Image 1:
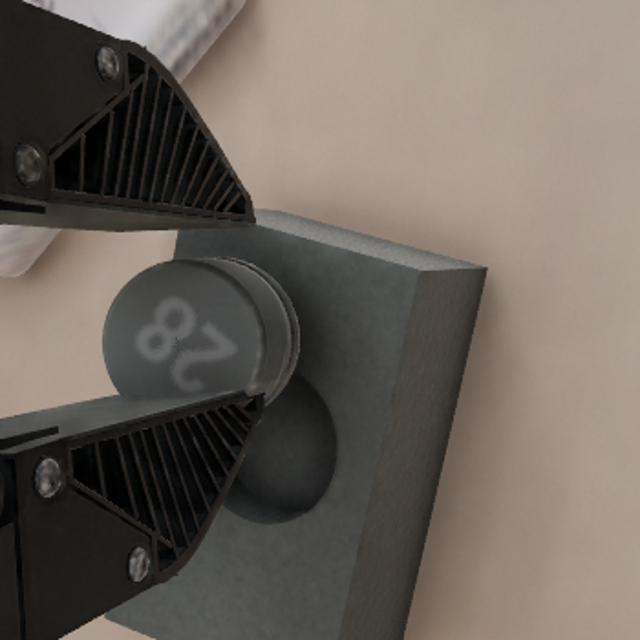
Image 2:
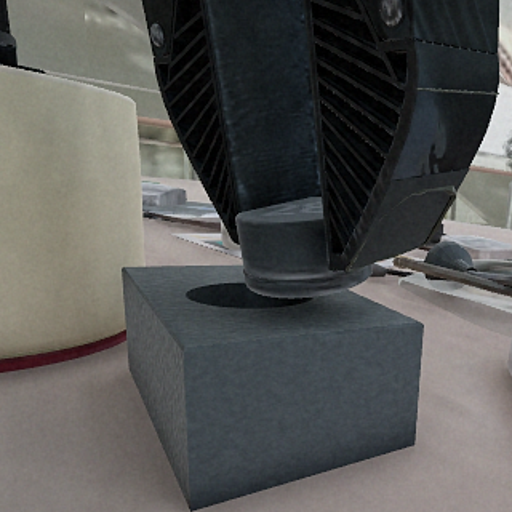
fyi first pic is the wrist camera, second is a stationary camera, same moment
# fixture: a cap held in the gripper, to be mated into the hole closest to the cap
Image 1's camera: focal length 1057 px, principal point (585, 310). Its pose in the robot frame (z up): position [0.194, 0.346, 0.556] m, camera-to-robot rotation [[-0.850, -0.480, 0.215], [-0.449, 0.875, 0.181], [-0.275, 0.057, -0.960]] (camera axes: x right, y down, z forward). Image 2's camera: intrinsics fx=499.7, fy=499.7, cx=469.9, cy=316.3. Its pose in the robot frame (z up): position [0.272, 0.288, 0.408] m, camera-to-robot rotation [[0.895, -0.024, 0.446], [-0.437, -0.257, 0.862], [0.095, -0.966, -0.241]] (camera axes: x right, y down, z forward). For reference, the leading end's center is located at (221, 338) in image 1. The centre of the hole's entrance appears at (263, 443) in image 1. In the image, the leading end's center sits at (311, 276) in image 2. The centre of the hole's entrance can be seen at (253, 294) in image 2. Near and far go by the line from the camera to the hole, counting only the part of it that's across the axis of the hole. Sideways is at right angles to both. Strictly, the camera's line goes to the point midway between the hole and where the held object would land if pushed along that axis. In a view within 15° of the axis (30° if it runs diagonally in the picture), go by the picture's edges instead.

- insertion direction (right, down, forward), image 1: [0.27, -0.06, 0.96]
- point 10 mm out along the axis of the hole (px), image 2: (252, 258)
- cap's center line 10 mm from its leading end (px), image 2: (305, 237)
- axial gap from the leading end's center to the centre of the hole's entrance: 9 mm
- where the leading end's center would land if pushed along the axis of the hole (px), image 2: (310, 308)
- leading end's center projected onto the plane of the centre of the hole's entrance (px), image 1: (247, 334)

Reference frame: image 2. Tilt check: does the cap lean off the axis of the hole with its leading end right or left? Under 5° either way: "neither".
right

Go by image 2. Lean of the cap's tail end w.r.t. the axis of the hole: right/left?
left

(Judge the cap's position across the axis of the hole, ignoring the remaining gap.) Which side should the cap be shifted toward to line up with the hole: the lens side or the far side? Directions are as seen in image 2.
the far side

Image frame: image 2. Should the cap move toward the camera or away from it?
away

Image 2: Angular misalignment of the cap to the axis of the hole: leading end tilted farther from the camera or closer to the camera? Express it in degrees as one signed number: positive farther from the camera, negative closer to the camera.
8

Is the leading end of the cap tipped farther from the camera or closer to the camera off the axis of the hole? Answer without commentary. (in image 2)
farther

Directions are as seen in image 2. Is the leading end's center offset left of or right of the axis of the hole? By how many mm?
14 mm right

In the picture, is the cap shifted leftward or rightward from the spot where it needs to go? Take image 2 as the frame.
It's shifted rightward.

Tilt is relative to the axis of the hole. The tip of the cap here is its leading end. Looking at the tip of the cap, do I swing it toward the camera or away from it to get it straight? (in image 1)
Toward

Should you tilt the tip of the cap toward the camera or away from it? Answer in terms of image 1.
toward
